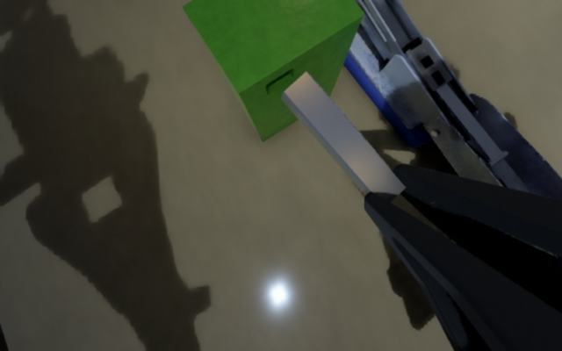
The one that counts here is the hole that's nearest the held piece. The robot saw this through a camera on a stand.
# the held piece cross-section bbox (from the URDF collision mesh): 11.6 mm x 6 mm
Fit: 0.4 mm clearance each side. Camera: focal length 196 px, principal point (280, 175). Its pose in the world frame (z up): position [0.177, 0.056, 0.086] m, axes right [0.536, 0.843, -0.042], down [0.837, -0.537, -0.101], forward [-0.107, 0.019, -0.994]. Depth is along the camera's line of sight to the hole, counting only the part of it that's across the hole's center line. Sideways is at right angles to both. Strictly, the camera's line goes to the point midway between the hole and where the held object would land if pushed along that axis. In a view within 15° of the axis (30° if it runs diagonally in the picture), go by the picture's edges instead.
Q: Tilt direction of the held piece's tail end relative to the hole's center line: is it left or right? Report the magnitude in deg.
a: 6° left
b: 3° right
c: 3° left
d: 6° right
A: d

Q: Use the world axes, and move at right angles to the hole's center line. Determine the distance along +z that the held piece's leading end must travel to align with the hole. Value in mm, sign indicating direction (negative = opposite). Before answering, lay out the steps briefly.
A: Move right ≈ -3.2 mm, along [0.00, 0.95, 0.30]
Move farther from the camera ≈ 4.4 mm, along [0.00, 0.30, -0.95]
z: -3.2 × 0.3 + 4.4 × -0.95 = -5.1 mm
Final answer: -5.1

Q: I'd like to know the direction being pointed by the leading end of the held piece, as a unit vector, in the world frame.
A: [-0.97, -0.17, 0.17]

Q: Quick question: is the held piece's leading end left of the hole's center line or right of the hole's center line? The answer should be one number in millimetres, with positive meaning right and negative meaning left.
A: 3.2

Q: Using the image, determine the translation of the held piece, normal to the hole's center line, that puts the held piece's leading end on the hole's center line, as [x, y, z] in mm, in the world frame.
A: [0.0, -1.8, -5.2]

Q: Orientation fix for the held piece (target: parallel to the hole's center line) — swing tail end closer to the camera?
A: Yes

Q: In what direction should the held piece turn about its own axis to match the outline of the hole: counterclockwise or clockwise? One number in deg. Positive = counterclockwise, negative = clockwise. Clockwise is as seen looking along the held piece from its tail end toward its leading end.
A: 1

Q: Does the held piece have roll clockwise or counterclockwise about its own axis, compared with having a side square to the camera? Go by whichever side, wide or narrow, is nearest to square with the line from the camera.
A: Clockwise

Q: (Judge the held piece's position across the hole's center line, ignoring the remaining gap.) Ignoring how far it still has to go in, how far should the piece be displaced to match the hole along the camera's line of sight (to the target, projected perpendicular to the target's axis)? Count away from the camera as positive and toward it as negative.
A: +4.4 mm

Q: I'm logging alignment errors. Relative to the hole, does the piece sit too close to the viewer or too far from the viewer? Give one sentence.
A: It sits too close to the viewer.

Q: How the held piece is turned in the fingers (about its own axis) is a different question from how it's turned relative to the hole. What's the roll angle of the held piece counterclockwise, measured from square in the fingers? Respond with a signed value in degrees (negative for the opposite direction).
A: 1

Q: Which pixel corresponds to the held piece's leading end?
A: (293, 85)

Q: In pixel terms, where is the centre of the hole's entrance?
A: (280, 81)

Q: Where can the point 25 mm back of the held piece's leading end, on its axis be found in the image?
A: (340, 139)

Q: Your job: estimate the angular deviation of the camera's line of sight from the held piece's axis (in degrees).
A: 78

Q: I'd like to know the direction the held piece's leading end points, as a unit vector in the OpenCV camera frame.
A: [-0.67, -0.74, -0.07]

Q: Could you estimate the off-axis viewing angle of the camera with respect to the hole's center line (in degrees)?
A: 63

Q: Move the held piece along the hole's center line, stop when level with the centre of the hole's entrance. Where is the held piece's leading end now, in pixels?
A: (283, 70)

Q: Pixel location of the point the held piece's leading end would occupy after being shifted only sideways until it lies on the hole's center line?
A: (289, 95)
